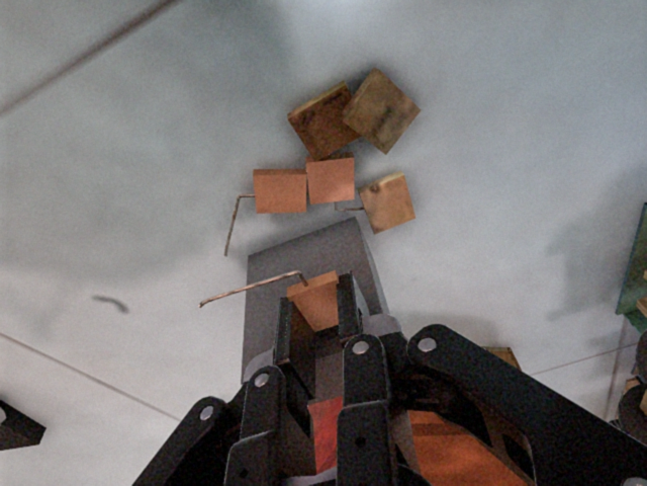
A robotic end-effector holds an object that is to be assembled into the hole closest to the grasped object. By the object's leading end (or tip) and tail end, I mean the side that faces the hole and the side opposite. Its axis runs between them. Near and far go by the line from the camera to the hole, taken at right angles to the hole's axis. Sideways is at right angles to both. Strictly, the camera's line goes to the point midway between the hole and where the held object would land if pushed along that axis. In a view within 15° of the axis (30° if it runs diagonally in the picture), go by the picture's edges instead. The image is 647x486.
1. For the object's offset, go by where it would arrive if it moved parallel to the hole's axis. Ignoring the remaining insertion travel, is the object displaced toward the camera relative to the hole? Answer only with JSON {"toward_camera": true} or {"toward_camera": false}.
{"toward_camera": false}
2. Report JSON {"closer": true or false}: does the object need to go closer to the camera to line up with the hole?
{"closer": true}
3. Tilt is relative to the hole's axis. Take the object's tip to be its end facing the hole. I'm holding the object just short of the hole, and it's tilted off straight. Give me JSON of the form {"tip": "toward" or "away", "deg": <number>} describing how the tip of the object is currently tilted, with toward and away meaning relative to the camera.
{"tip": "toward", "deg": 5}
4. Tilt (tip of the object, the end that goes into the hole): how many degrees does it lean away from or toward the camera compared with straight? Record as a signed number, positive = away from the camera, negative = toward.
-5°
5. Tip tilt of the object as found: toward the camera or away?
As found, the tip is tilted 5° toward the camera.
